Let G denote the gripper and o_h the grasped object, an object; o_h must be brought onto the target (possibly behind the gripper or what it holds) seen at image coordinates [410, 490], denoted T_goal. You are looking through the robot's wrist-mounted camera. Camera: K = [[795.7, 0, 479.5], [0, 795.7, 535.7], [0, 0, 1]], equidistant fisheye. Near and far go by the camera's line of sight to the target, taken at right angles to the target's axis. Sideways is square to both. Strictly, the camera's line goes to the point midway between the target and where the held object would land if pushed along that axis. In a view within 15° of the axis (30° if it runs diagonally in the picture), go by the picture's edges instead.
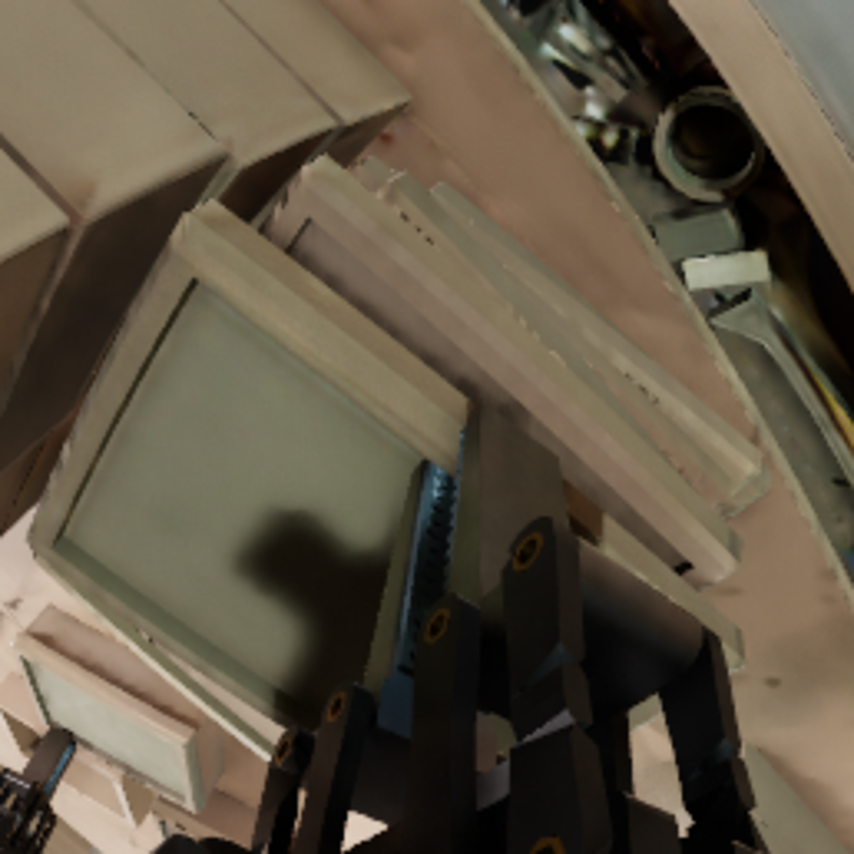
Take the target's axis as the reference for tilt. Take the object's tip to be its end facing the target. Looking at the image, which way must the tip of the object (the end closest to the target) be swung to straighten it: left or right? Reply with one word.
right
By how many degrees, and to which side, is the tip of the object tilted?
6° to the left
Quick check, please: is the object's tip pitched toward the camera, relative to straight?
No
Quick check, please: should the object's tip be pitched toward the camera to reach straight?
Yes
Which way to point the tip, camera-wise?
Toward the camera.
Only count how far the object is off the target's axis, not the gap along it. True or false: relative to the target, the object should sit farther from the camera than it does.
True
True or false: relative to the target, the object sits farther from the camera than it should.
False
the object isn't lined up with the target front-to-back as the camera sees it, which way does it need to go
back, away from the camera
